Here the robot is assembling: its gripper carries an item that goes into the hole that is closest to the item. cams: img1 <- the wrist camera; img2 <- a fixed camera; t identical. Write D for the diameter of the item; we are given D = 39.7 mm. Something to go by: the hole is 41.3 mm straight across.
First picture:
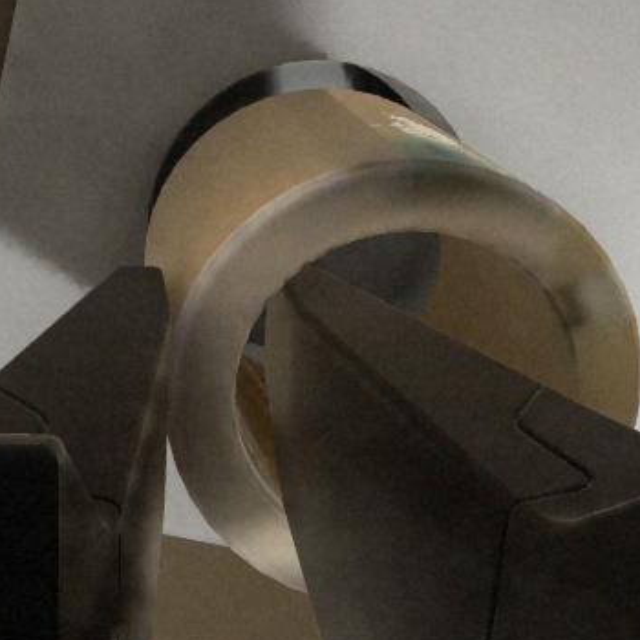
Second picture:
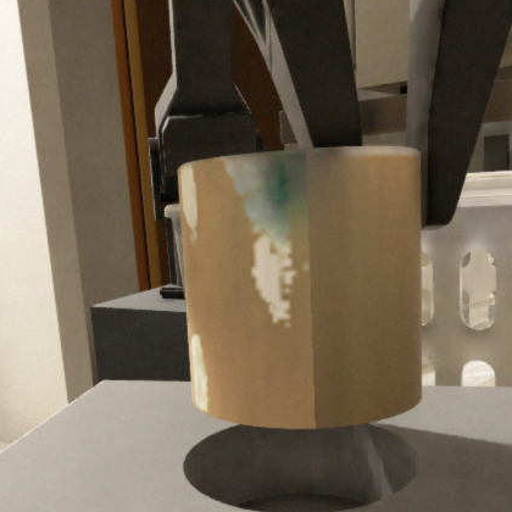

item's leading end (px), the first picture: (318, 260)
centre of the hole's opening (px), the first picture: (314, 228)
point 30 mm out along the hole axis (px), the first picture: (371, 288)
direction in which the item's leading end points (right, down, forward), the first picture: [0.00, -0.23, 0.97]
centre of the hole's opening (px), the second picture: (298, 457)
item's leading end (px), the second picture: (304, 392)
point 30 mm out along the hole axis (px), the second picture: (290, 291)
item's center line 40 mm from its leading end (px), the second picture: (296, 161)
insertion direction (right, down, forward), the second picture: [0.07, 0.97, 0.22]
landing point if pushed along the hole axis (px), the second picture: (307, 453)
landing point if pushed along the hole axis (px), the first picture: (300, 240)

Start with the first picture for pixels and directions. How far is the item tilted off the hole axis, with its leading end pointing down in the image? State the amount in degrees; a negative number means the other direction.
-3.1

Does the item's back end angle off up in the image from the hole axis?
no

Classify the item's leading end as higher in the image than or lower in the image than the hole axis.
lower

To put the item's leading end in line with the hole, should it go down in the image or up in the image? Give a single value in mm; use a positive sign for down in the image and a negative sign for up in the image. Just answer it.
-1.5

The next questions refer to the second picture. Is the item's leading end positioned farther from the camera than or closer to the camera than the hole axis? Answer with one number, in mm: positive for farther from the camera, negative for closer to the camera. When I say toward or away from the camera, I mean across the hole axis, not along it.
1.6

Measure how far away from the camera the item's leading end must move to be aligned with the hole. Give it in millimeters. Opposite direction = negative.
-1.6

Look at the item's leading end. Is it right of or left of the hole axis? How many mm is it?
right, 1.7 mm
